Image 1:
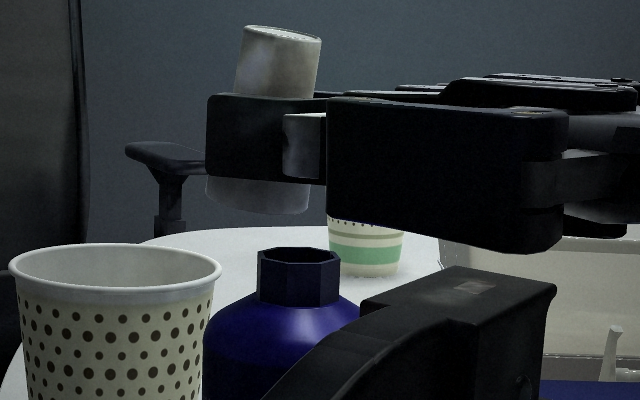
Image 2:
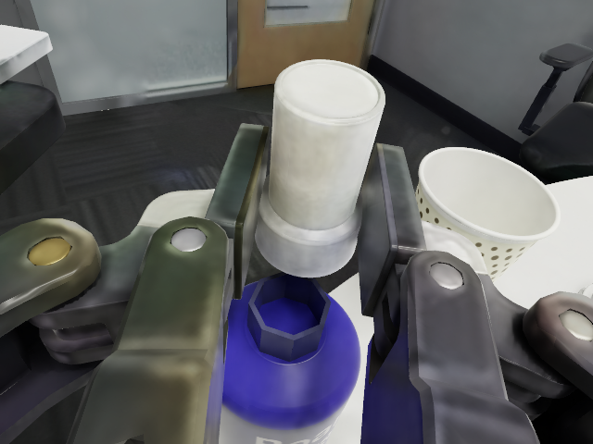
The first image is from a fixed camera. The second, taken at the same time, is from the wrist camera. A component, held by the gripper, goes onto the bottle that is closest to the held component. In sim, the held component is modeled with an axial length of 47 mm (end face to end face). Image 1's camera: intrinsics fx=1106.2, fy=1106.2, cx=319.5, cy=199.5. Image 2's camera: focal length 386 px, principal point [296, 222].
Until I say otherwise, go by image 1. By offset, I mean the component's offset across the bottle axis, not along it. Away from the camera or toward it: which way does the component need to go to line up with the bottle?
toward

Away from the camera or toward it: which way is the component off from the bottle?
away

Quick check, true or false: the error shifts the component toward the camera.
False

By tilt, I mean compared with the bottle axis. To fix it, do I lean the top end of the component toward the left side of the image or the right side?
Left side

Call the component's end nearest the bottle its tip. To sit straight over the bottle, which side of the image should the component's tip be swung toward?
Right

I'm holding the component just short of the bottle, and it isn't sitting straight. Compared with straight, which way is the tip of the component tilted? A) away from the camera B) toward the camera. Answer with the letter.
A

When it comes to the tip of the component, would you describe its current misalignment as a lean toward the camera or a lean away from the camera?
Away

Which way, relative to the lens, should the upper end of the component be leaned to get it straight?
Away from the lens

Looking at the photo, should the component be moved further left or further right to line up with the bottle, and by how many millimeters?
Further right, 12 mm

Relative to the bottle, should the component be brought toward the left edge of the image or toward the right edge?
It should be brought toward the right edge.
